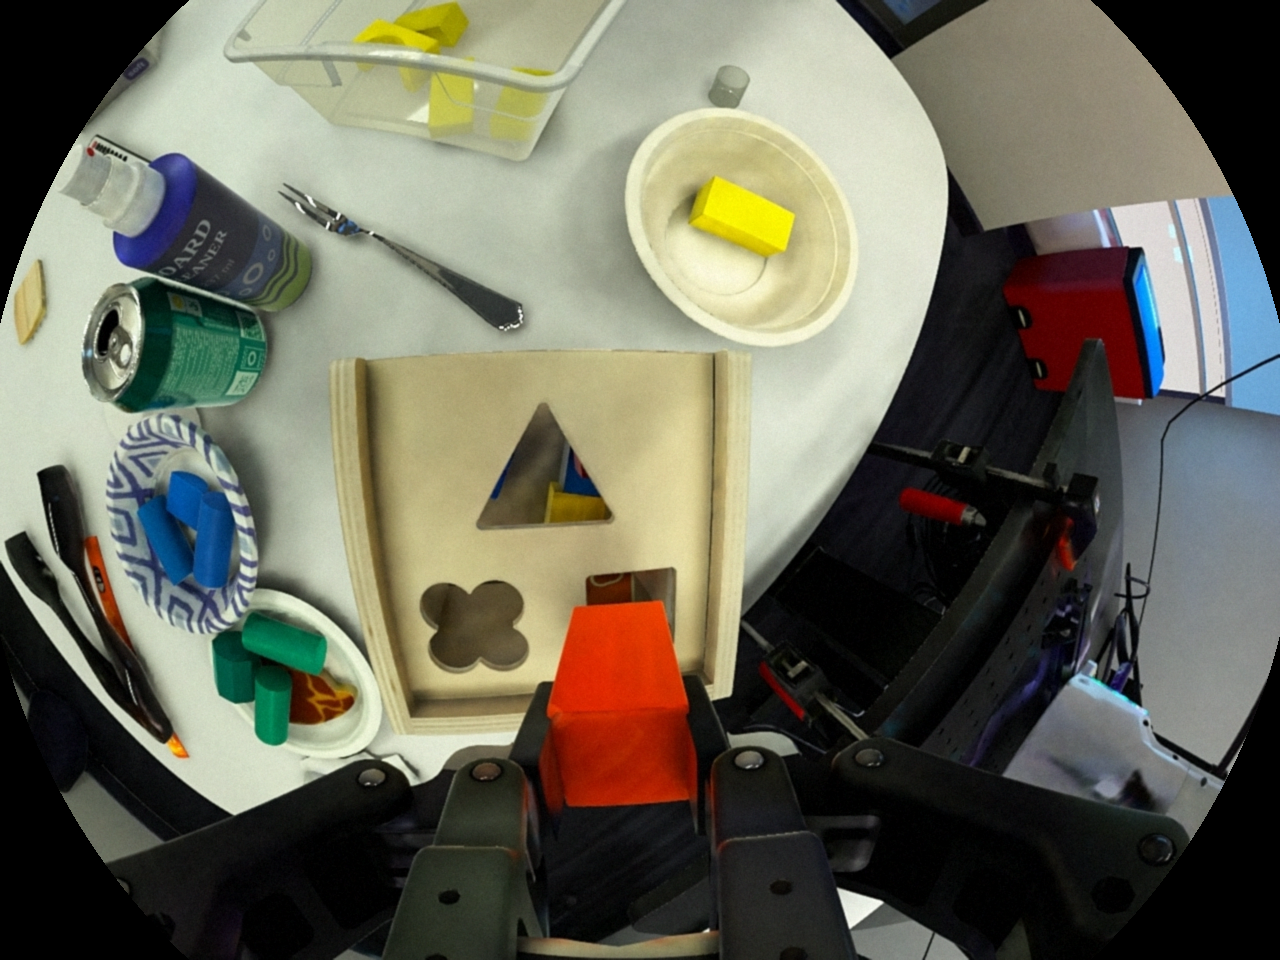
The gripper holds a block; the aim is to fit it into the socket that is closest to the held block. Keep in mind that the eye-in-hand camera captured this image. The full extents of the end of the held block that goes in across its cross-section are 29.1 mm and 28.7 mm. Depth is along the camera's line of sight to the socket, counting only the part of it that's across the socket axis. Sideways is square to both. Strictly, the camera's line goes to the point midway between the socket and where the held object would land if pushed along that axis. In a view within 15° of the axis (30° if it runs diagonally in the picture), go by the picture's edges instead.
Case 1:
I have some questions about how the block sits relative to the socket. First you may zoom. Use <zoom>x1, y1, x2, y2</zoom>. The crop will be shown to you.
<zoom>440, 480, 810, 850</zoom>
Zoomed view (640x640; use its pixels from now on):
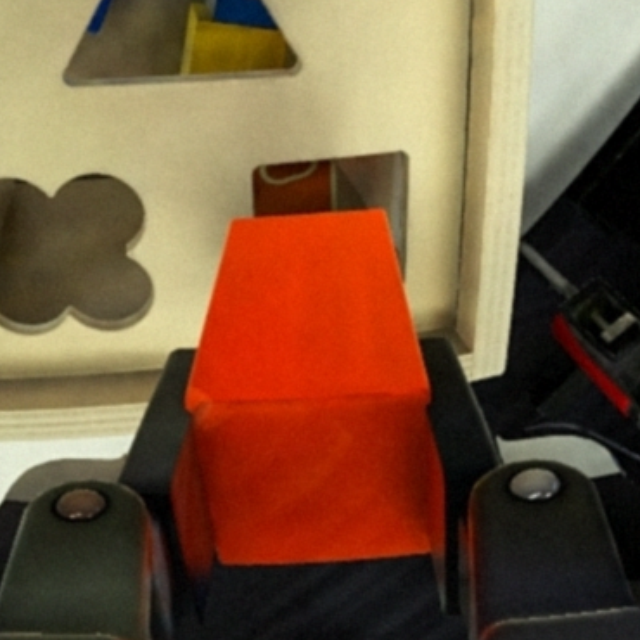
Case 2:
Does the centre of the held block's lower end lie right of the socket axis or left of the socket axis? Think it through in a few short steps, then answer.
Leading end at (314, 281), socket at (332, 231)
Gap along the axis ≈ 23.8 mm
Pushed straight in, it lands at (289, 227)
Its miss has a component of 37.2 px left
Scale that way ≈ 4.55 px/mm
Offset = 37.2 / 4.55 = 8.2 mm
Answer: left
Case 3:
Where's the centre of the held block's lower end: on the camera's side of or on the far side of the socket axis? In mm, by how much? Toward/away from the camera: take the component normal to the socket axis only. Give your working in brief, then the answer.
Leading end at (314, 281), socket at (332, 231)
Gap along the axis ≈ 23.8 mm
Pushed straight in, it lands at (289, 227)
Its miss has a component of 22.8 px towards the camera
Scale that way ≈ 3.93 px/mm
Offset = 22.8 / 3.93 = 5.8 mm
Answer: 5.8 mm to the camera's side
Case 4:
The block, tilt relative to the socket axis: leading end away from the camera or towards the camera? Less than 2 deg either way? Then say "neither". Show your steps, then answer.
Leading end at (314, 281)
50 mm back along its center line: (318, 441)
If it were straight, that would be at (397, 454)
The difference has a component of 39.1 px towards the camera
At about 4.99 px/mm, that's 39.1 / 4.99 = 7.8 mm
Its rear end leans asin(7.8 / 50) = 9° that way, so its leading end points away from the camera
Answer: away
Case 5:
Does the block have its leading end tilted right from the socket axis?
yes
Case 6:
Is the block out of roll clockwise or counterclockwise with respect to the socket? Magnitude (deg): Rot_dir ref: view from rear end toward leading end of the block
3 deg counterclockwise
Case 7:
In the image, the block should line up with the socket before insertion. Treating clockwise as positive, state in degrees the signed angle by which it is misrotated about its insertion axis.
-3°
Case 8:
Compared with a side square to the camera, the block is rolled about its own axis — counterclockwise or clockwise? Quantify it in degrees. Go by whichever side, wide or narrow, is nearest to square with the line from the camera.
4 deg counterclockwise
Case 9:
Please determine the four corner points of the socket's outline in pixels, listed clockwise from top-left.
(251, 166), (409, 150), (405, 286), (258, 306)
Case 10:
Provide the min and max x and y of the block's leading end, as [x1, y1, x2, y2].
[230, 205, 393, 349]
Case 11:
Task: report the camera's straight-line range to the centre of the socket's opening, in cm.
17.6 cm
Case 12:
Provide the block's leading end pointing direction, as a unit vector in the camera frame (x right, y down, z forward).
[-0.05, -0.10, 0.99]
